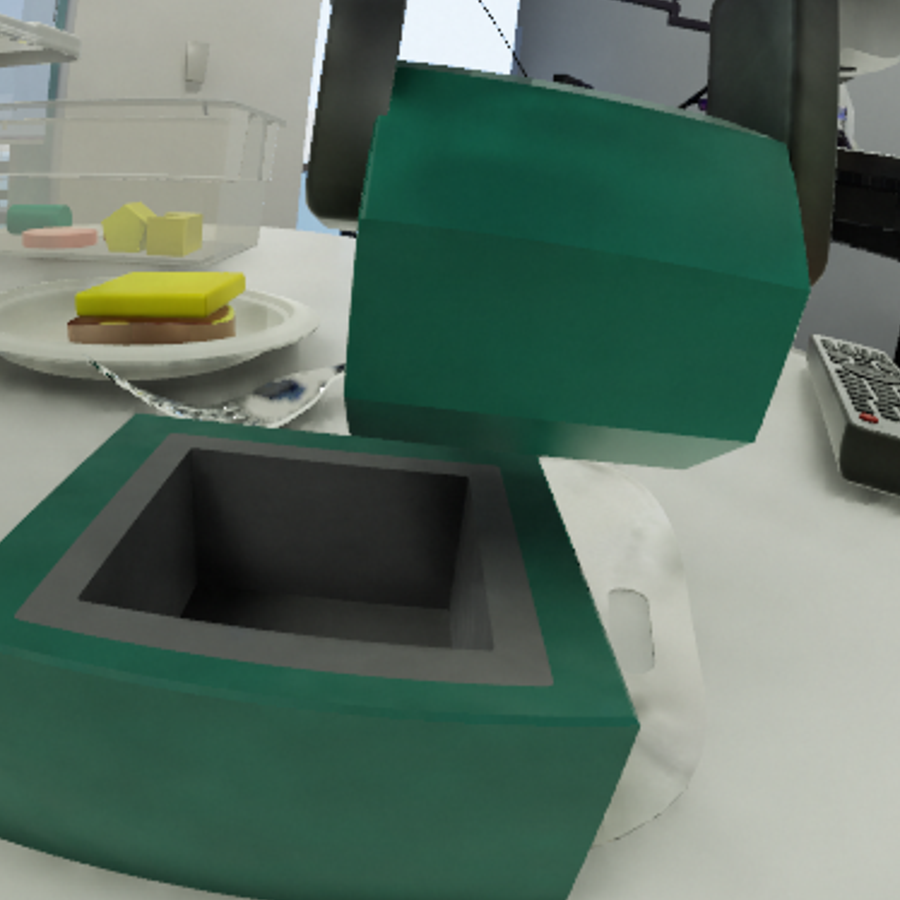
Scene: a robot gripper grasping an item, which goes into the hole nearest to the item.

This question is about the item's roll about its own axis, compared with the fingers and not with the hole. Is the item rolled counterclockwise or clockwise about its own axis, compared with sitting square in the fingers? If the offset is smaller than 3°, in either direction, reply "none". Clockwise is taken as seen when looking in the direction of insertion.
none
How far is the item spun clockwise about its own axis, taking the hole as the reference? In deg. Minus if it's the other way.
0
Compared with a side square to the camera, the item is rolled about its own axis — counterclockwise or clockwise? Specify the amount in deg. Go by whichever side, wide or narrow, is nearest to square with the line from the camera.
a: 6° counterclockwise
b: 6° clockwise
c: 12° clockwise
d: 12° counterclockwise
d
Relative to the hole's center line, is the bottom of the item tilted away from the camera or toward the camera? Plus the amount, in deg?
Away, 12°
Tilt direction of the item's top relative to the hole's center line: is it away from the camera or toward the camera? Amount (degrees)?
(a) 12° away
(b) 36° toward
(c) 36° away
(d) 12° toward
d
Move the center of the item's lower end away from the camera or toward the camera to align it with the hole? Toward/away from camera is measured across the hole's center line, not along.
Toward
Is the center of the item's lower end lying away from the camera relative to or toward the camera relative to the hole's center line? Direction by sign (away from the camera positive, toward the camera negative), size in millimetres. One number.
9
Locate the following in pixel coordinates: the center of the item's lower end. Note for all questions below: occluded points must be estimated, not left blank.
(518,417)
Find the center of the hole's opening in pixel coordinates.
(306,529)
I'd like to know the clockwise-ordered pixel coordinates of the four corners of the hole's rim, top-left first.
(191,447), (468,476), (495,651), (76,599)
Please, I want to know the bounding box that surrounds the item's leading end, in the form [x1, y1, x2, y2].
[346, 362, 691, 477]
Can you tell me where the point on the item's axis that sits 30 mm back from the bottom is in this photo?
(569,174)
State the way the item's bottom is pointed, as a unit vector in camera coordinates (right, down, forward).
[-0.13, 0.86, 0.50]
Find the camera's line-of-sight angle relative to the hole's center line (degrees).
61°
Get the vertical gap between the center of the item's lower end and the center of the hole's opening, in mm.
14 mm
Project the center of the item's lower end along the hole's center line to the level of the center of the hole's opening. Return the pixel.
(502,515)
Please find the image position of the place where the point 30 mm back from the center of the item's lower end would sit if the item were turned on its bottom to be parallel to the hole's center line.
(553,168)
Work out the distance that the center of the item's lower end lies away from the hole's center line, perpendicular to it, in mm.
25 mm
